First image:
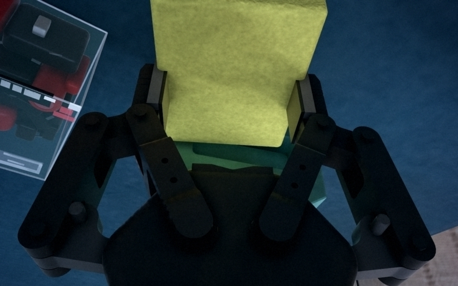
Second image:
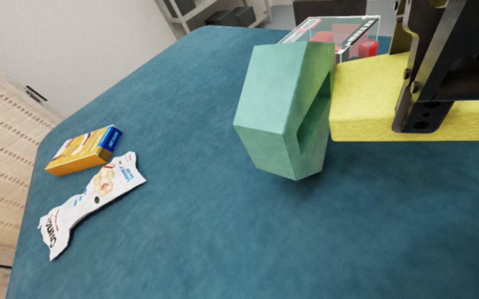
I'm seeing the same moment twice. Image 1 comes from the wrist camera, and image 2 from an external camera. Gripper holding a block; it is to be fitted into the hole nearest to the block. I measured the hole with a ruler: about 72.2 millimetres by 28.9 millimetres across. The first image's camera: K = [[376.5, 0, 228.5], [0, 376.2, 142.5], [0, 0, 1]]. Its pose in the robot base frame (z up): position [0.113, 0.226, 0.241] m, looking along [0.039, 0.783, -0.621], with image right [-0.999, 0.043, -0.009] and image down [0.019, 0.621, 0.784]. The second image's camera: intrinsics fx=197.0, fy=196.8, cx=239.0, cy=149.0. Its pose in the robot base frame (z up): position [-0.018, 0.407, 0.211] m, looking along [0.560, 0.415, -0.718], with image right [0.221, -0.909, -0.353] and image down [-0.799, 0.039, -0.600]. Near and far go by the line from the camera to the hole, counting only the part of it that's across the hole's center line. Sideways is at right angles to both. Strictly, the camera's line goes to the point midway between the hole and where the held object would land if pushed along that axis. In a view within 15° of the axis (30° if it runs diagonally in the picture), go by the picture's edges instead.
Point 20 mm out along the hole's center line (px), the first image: [259, 125]
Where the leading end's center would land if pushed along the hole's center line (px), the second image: [323, 99]
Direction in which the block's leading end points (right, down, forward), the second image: [-0.85, -0.02, 0.53]
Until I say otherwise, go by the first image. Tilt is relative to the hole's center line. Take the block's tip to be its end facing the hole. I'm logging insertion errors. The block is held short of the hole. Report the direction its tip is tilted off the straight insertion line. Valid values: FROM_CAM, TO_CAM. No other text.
FROM_CAM
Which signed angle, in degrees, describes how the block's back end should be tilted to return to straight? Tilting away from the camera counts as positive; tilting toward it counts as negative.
+8.1°
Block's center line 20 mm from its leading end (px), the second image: [362, 97]
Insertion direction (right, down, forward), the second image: [-0.79, -0.22, 0.57]
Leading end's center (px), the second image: [334, 100]
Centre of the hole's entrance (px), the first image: [248, 145]
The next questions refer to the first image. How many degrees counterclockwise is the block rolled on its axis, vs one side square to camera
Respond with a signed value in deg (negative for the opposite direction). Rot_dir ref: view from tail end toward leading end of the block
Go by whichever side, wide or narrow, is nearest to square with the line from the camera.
3.8
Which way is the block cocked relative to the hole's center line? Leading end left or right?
Right
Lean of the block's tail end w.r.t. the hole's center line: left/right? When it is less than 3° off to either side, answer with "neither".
Left
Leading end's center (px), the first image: [223, 127]
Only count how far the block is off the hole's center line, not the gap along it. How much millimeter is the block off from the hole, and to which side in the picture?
18.9 mm to the left
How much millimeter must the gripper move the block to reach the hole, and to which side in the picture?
18.9 mm to the right
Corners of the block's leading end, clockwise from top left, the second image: [336, 62], [338, 87], [331, 142], [328, 119]
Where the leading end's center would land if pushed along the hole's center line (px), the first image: [220, 135]
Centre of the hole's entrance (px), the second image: [315, 112]
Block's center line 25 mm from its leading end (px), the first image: [226, 101]
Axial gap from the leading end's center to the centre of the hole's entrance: 8.2 mm
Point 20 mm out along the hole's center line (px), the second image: [342, 115]
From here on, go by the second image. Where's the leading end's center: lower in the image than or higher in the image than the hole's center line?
Higher
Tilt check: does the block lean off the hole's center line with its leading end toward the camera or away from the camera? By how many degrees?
5.8° toward
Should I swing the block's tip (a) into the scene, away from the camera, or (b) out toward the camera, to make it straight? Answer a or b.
a
